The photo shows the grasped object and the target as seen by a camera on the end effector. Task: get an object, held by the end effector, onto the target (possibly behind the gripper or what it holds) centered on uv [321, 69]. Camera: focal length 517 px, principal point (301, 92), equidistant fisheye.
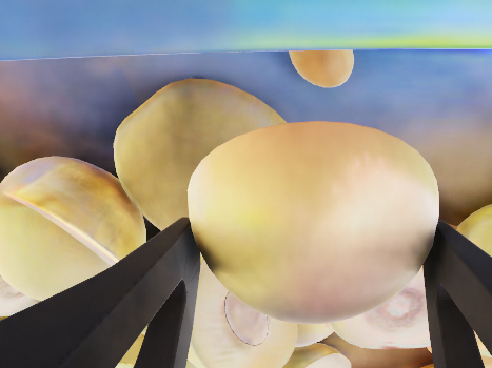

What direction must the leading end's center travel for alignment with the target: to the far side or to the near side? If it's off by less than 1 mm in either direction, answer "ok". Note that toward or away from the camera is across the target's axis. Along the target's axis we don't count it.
Near side
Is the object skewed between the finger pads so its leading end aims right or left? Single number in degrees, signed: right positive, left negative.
0
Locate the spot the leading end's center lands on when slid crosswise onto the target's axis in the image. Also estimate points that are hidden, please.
(323, 195)
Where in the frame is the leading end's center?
(314, 206)
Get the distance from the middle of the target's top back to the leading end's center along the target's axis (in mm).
46 mm
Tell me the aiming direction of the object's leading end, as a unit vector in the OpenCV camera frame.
[0.02, -0.68, 0.73]
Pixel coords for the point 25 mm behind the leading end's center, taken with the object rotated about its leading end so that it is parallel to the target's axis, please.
(314, 305)
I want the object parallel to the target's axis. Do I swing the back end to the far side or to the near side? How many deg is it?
Near side, 5 degrees
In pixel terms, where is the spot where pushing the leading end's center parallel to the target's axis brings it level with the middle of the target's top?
(314, 80)
